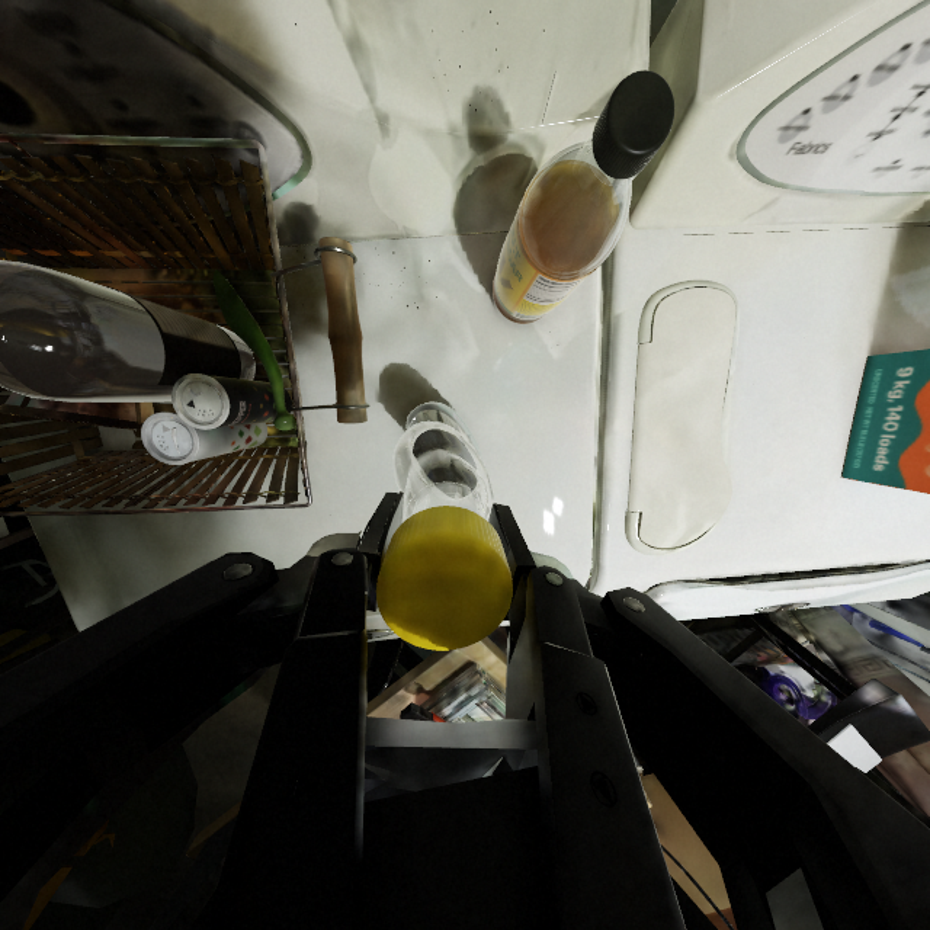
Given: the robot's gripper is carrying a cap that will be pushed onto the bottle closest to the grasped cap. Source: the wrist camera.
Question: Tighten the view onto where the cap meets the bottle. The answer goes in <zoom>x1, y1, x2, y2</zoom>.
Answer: <zoom>380, 520, 550, 690</zoom>
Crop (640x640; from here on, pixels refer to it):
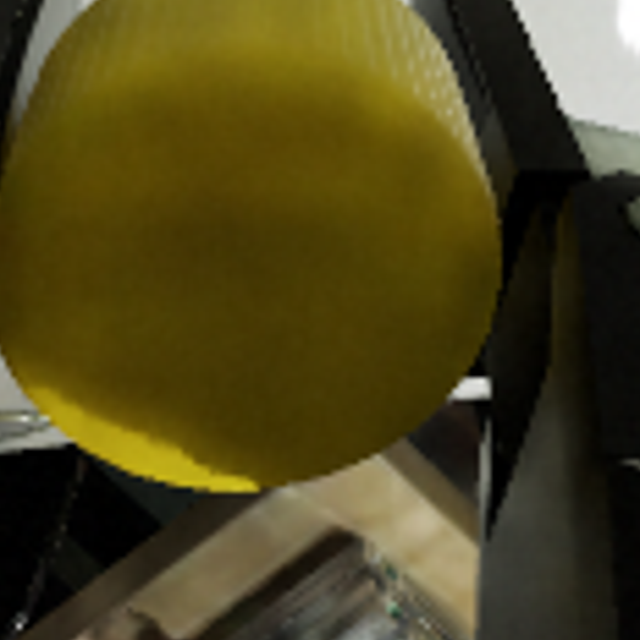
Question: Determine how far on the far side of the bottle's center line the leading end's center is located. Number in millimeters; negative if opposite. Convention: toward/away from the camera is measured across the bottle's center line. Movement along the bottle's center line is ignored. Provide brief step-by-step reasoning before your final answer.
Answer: Leading end at (247, 145), bottle at (246, 88)
Gap along the axis ≈ 11.1 mm
Pushed straight on, it lands at (248, 80)
Its miss has a component of 7.9 px towards the camera
Scale that way ≈ 10.22 px/mm
Offset = 7.9 / 10.22 = 0.8 mm
=> -0.8
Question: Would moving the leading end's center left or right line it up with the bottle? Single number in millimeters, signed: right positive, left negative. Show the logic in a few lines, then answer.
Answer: Leading end at (247, 145), bottle at (246, 88)
Gap along the axis ≈ 11.1 mm
Pushed straight on, it lands at (248, 80)
Its miss has a component of 2.2 px right
Scale that way ≈ 11.18 px/mm
Offset = 2.2 / 11.18 = 0.2 mm
=> -0.2
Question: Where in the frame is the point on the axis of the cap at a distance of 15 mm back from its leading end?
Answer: (245, 277)
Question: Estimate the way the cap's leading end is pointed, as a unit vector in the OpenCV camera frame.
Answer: [-0.06, -0.26, 0.96]
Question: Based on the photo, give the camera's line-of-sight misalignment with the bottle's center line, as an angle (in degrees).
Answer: 27 deg
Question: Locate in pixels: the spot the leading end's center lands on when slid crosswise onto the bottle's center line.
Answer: (244, 153)
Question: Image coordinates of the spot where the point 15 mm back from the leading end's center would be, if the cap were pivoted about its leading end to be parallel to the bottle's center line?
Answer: (245, 265)
